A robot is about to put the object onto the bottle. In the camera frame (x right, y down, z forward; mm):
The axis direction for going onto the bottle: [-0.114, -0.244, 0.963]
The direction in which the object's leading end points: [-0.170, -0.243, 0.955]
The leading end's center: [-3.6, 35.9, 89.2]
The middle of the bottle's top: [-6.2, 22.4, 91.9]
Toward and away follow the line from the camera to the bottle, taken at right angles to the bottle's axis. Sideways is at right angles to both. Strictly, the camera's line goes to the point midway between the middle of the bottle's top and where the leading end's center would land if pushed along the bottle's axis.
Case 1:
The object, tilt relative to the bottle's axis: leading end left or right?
left

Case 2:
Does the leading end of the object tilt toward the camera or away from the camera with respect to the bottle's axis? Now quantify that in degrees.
0°

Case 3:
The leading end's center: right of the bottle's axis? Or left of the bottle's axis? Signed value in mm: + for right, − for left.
1

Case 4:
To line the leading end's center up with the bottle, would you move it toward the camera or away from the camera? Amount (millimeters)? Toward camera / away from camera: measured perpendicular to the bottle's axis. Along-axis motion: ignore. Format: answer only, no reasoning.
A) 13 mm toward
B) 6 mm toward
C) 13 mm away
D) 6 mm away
A
